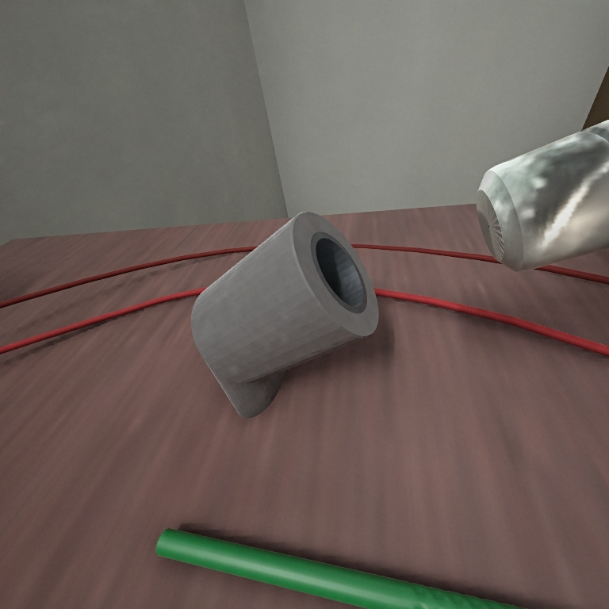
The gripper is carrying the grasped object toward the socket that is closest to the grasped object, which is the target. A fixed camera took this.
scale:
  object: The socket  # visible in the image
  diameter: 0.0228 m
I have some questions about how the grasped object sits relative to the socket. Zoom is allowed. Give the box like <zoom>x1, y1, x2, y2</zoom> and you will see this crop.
<zoom>229, 80, 609, 460</zoom>
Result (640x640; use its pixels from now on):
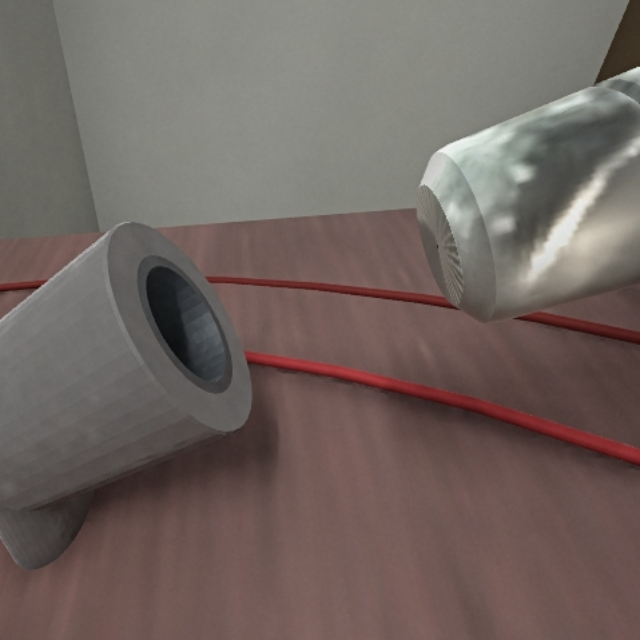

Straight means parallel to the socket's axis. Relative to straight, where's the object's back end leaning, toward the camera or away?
It's leaning away from the camera.

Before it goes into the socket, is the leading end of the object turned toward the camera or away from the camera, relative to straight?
toward

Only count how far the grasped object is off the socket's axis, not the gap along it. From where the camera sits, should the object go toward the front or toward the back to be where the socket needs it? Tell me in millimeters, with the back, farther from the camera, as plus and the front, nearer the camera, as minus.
+6.7 mm

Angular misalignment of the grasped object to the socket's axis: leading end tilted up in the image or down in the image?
Up

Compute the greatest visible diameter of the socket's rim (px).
130 px

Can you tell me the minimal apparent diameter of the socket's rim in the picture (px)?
53 px

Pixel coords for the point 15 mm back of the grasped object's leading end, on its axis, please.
(593, 193)

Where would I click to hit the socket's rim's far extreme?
(210, 313)

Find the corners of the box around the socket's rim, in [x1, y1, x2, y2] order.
[146, 266, 225, 381]

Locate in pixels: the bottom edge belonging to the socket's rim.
(220, 379)

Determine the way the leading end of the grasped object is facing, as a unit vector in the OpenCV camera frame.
[-0.88, 0.27, 0.40]

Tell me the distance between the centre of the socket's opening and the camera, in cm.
8.4 cm

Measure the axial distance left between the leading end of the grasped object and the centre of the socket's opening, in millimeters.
36.3 mm

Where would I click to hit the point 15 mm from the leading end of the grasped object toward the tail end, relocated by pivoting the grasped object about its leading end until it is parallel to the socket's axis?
(594, 165)

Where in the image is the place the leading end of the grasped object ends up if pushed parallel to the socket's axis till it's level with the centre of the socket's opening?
(196, 370)

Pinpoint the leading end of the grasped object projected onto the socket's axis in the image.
(405, 194)

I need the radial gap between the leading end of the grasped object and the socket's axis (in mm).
10.2 mm
